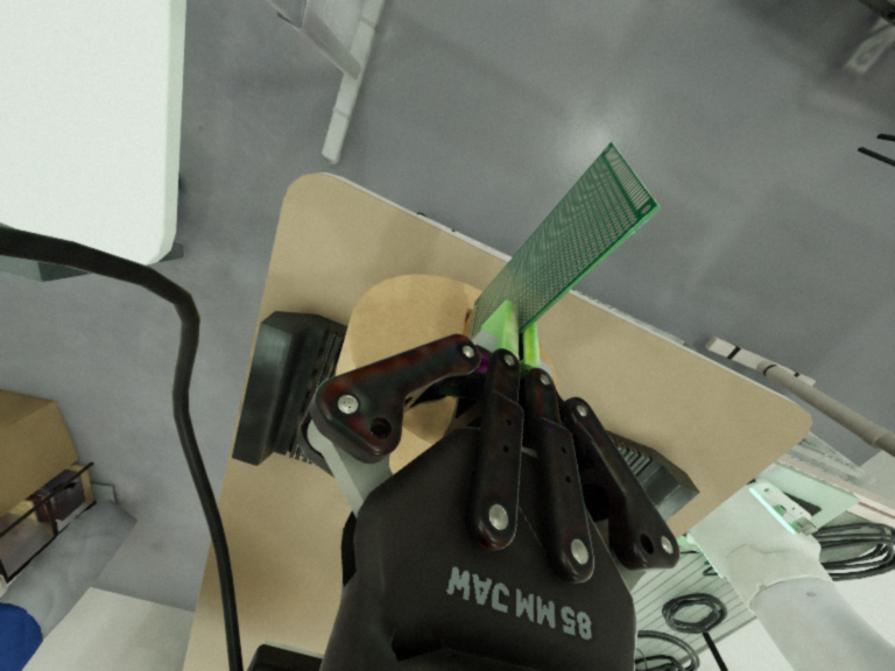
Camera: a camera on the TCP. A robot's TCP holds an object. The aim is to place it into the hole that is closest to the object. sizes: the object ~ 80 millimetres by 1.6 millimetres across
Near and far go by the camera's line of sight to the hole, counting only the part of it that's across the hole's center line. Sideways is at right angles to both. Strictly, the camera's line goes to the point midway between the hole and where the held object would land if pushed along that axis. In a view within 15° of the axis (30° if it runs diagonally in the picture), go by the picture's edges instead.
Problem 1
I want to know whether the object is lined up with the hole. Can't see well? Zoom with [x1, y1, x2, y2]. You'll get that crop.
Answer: [290, 0, 770, 480]
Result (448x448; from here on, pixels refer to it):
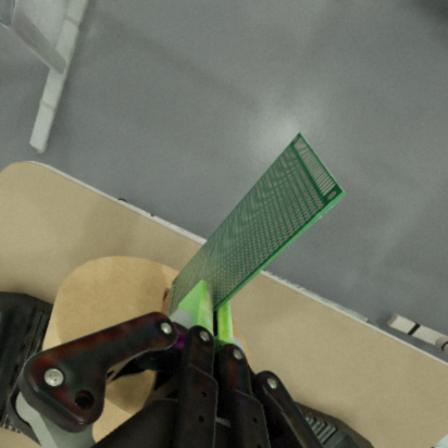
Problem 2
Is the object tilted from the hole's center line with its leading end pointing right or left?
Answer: left
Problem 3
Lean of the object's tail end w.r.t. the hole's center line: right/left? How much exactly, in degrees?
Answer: right, 7.6°
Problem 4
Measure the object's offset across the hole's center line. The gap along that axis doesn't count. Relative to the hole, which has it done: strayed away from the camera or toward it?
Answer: away
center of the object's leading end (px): (166, 317)
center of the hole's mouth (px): (161, 324)
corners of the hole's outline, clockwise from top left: (165, 287), (170, 289), (156, 374), (149, 371)
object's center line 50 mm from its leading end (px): (213, 267)
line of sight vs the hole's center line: 48.7°
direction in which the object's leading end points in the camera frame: [-0.49, 0.57, 0.65]
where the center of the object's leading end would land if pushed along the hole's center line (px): (162, 322)
